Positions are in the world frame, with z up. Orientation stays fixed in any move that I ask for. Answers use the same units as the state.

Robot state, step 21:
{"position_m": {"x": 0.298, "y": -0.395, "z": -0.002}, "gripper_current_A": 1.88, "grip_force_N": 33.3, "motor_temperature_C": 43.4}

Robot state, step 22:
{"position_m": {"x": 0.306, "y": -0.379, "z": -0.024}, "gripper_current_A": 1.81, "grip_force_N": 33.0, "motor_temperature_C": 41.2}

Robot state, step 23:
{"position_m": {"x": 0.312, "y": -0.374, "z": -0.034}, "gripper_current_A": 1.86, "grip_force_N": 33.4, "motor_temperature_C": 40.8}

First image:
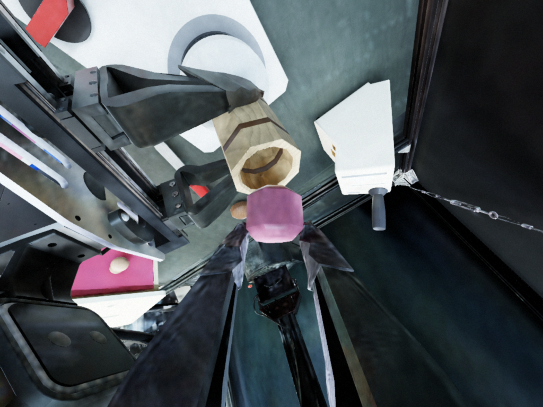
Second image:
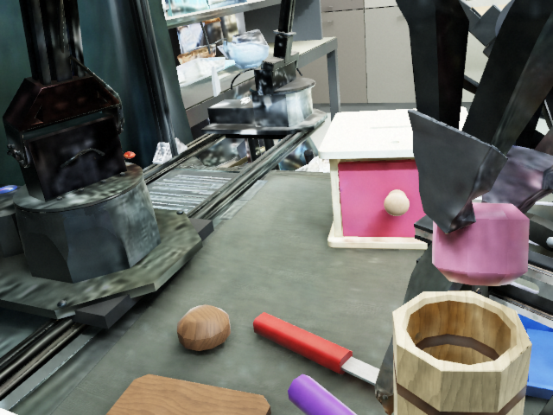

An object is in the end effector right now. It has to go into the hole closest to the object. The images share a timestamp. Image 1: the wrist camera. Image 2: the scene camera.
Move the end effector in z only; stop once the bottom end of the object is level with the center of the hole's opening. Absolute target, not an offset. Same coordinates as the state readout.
{"x": 0.312, "y": -0.374, "z": -0.052}
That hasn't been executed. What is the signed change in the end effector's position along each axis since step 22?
{"x": 0.006, "y": 0.005, "z": -0.010}
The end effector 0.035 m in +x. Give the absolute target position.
{"x": 0.347, "y": -0.374, "z": -0.034}
